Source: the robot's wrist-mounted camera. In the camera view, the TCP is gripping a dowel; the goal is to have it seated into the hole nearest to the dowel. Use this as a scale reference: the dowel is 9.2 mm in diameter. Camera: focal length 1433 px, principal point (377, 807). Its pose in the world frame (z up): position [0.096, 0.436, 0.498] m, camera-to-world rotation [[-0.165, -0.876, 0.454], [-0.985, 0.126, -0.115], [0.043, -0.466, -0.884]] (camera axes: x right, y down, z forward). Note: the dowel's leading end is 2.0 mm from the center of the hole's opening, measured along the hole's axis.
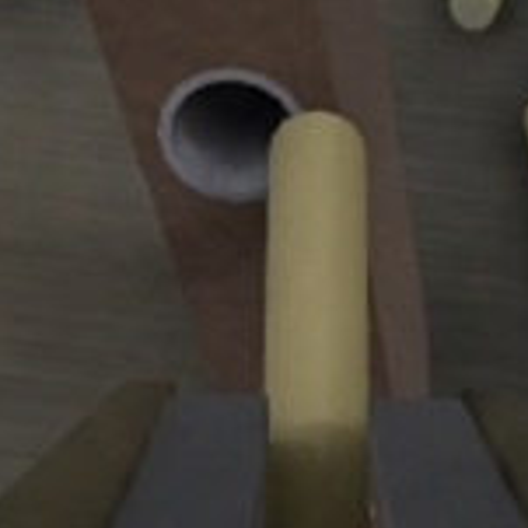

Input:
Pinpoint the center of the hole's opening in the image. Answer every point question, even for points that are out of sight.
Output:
(234, 138)

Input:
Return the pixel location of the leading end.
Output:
(317, 148)

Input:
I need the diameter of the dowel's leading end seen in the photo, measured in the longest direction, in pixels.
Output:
95

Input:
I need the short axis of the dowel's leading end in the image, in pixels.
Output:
77

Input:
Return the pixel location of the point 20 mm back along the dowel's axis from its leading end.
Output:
(317, 305)

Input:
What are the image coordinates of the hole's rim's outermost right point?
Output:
(299, 142)

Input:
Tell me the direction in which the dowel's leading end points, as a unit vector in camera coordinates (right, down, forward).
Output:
[-0.01, -0.92, 0.40]

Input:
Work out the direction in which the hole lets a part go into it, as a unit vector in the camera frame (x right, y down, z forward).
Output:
[-0.01, -0.88, 0.47]

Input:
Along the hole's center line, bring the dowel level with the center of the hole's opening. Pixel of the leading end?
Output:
(317, 135)

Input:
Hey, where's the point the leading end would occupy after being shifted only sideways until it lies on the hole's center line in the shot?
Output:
(233, 151)

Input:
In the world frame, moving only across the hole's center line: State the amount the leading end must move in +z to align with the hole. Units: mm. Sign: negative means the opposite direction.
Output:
-0.6

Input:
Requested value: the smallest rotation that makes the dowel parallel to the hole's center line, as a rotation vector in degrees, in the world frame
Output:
[1, 4, 0]

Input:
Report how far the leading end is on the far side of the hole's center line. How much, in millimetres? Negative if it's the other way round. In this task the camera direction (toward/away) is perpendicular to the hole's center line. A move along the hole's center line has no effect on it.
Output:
-1.0

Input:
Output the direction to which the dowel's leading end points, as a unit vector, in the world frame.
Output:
[0.99, -0.15, 0.07]

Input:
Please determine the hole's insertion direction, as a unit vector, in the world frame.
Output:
[0.99, -0.16, 0.00]

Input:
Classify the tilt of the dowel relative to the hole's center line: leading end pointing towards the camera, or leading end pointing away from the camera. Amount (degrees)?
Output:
4° towards

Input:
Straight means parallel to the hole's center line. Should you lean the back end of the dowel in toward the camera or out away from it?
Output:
toward
